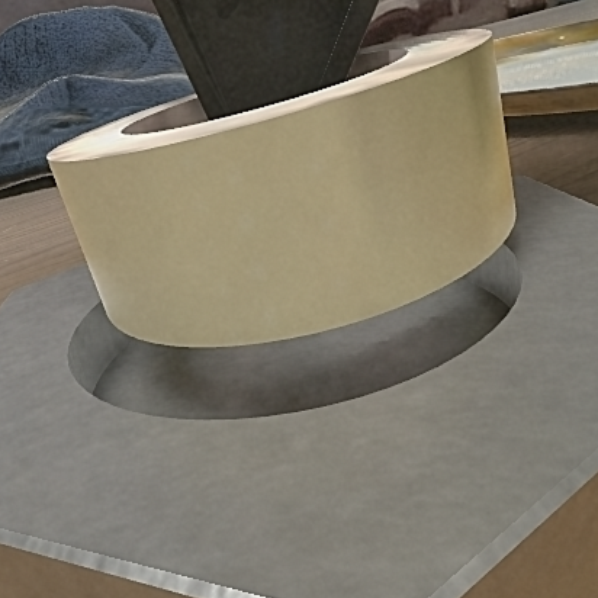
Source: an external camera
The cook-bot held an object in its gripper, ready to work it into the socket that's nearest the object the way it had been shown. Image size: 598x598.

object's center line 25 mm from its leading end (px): [262, 98]
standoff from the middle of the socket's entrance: 4 mm
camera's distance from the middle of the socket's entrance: 10.2 cm
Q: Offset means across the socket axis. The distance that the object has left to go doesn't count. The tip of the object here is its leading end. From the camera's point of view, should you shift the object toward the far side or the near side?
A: The near side
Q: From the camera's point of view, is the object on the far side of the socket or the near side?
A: The far side
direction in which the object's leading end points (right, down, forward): [0.26, 0.91, 0.33]
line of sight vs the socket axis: 67.6°
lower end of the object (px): [299, 240]
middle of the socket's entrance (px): [284, 287]
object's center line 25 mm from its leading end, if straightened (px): [271, 95]
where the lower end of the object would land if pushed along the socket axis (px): [304, 262]
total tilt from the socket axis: 3.2°
